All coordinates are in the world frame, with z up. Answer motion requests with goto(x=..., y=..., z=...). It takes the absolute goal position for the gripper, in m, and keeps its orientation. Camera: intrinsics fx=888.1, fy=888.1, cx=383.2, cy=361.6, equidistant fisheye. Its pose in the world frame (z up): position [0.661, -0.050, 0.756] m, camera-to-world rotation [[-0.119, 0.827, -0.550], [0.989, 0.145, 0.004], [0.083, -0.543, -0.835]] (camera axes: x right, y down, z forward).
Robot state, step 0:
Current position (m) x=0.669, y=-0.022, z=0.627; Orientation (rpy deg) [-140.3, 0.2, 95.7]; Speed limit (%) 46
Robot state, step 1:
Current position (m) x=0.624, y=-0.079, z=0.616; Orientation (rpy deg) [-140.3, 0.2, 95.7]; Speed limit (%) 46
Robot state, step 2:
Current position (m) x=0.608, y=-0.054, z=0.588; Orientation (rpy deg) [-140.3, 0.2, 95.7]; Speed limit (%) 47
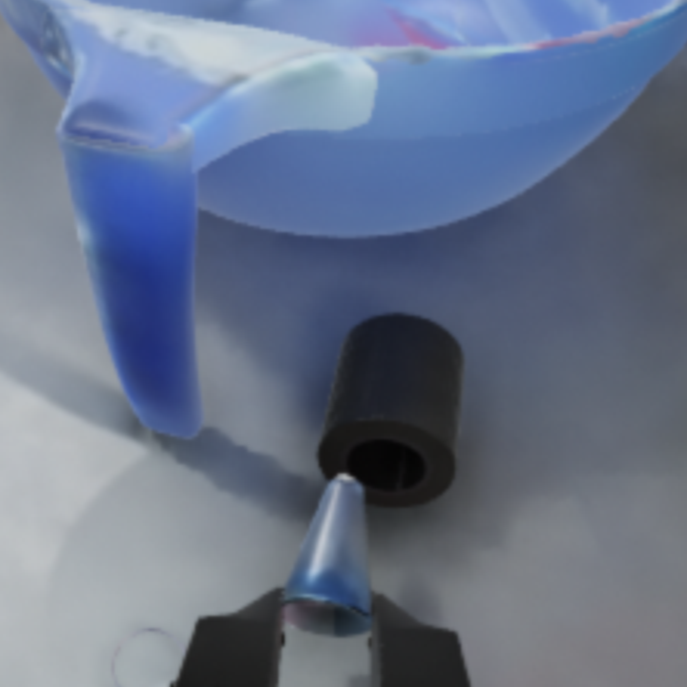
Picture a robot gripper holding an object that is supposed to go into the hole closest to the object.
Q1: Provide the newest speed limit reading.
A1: 47%
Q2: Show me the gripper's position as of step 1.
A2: x=0.624, y=-0.079, z=0.616
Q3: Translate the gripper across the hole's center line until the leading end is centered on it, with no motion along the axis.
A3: goto(x=0.610, y=-0.047, z=0.581)
